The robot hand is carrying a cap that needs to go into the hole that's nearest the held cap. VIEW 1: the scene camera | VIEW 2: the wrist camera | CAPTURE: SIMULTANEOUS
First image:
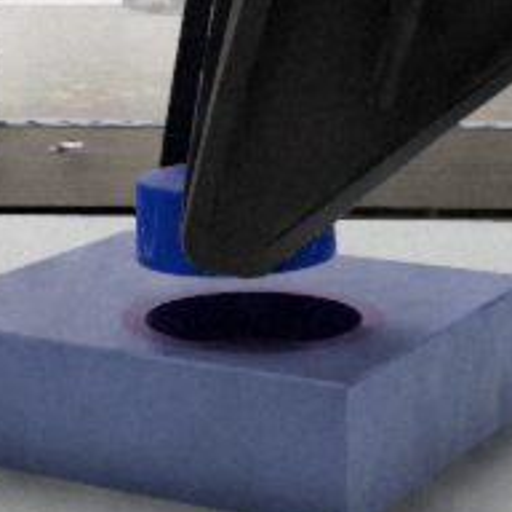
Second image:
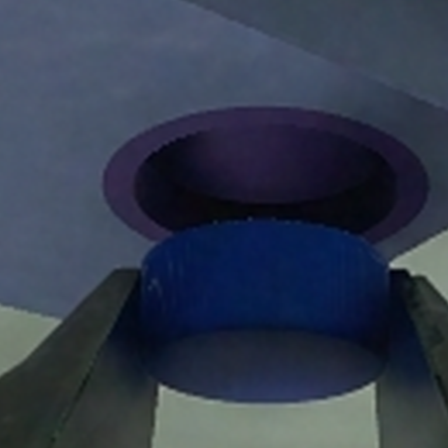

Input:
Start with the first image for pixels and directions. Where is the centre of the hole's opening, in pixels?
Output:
[253, 317]
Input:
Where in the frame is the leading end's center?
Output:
[236, 254]
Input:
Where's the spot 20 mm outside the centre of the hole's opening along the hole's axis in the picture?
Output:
[251, 186]
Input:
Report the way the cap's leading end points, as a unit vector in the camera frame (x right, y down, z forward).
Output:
[0.05, 1.00, 0.02]
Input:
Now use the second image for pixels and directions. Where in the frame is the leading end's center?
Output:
[266, 272]
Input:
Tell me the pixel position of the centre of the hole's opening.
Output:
[266, 194]
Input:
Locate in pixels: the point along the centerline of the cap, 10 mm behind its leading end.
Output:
[265, 350]
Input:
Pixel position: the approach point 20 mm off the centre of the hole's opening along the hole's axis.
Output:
[264, 345]
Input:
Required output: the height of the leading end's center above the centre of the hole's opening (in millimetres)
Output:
10
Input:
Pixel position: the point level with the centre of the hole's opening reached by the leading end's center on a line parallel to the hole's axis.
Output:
[267, 203]
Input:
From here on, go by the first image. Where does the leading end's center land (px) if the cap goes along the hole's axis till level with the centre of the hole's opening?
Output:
[237, 317]
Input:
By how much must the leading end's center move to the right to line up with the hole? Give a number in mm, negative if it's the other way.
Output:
2
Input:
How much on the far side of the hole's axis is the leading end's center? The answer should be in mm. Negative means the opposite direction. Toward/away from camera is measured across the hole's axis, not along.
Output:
0
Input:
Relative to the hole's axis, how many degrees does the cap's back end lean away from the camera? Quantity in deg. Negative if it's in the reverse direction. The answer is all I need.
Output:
0
